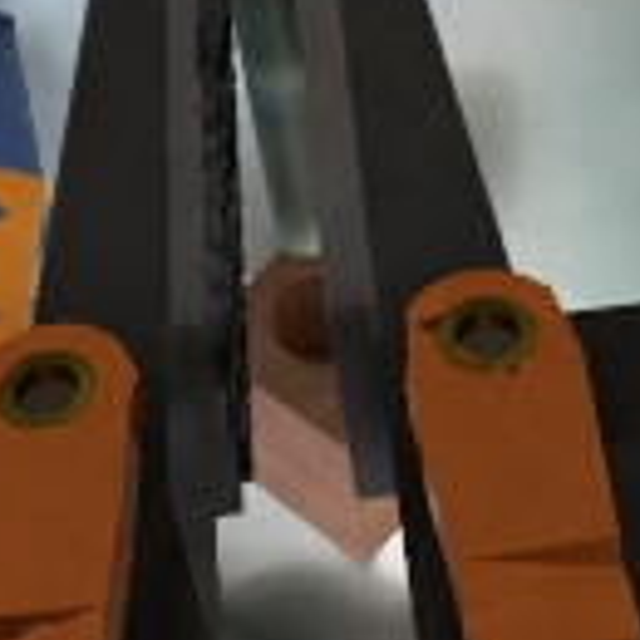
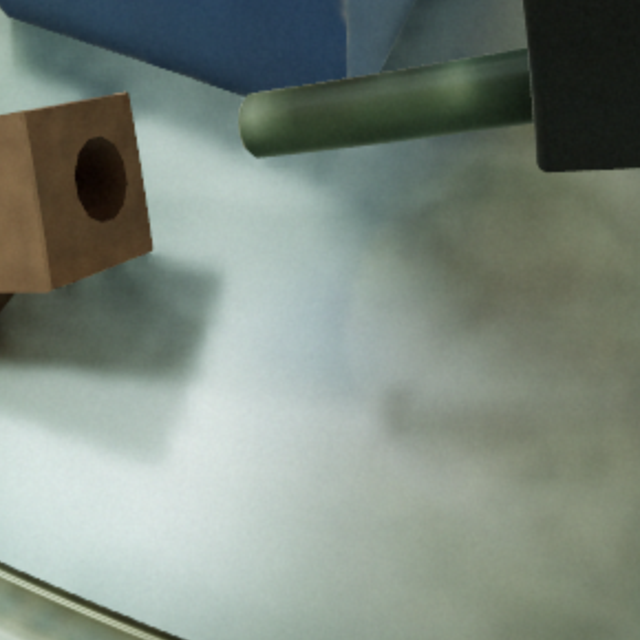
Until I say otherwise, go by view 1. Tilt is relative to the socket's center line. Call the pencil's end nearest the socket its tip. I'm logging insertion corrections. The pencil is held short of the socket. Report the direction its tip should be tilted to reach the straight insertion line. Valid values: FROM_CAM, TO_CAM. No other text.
FROM_CAM

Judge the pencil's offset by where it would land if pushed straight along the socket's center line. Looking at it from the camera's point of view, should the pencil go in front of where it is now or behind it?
behind
